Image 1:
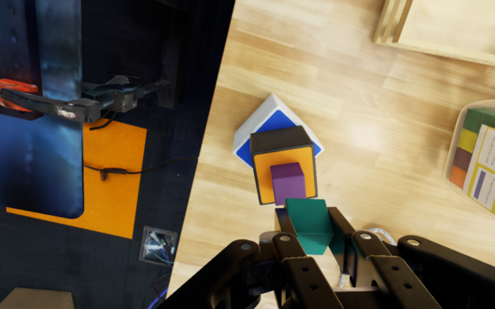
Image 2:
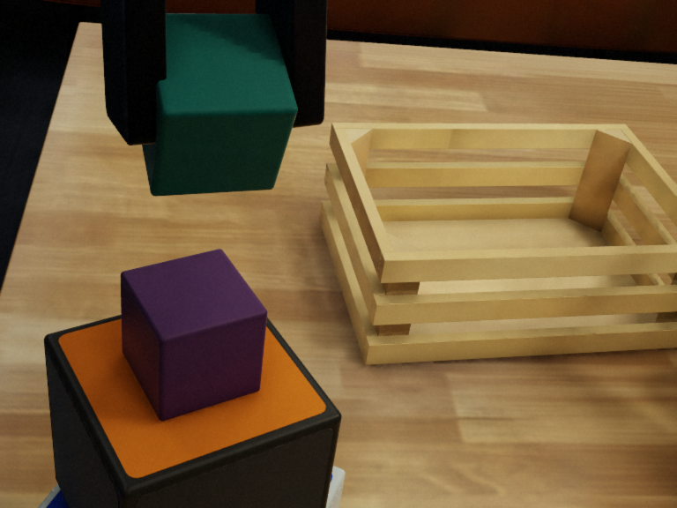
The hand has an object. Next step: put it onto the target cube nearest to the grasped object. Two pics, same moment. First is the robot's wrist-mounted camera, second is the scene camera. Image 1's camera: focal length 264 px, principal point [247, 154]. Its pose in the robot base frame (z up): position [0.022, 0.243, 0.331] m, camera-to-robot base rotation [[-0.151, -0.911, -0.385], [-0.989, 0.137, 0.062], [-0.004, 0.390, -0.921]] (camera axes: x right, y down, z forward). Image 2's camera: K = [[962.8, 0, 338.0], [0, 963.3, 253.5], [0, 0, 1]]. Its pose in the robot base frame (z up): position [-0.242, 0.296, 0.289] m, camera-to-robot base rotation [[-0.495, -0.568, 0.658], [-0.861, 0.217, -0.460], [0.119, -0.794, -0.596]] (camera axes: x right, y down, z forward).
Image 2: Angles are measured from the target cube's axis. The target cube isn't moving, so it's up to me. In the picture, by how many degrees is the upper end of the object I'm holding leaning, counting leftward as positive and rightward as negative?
-6°
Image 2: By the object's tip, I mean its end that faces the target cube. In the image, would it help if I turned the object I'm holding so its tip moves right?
Yes
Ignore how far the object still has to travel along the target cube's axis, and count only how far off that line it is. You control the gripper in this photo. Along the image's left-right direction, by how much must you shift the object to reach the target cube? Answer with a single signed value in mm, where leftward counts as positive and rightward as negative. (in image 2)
+0.8 mm
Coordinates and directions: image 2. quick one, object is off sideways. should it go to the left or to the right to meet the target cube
to the left
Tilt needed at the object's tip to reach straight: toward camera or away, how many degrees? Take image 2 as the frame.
Toward, 19°
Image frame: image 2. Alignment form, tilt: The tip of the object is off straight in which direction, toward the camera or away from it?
The tip is off straight by 19° away from the camera.
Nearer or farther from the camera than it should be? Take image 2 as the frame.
farther
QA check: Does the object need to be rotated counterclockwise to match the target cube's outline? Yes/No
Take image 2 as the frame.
Yes
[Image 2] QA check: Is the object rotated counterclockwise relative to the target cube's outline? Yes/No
No
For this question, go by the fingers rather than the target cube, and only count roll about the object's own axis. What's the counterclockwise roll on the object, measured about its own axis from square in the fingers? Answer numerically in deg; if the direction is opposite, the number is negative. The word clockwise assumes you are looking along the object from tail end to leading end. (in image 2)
-5
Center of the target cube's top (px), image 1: [289, 191]
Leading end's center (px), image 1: [301, 209]
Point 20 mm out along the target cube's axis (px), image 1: [293, 205]
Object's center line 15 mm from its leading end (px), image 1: [305, 229]
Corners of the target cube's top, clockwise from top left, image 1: [271, 179], [304, 174], [307, 202], [275, 206]
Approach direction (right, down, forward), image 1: [0.00, -0.39, 0.92]
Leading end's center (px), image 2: [203, 145]
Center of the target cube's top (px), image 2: [193, 290]
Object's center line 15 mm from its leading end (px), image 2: [212, 96]
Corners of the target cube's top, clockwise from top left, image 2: [118, 270], [221, 246], [270, 311], [160, 341]
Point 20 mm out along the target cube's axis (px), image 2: [196, 216]
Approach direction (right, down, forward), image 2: [-0.12, 0.79, 0.60]
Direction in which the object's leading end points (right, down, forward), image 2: [-0.24, 0.54, 0.81]
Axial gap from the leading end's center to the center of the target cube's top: 33.5 mm
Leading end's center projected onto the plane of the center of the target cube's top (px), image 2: [197, 272]
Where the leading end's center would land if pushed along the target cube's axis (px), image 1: [293, 184]
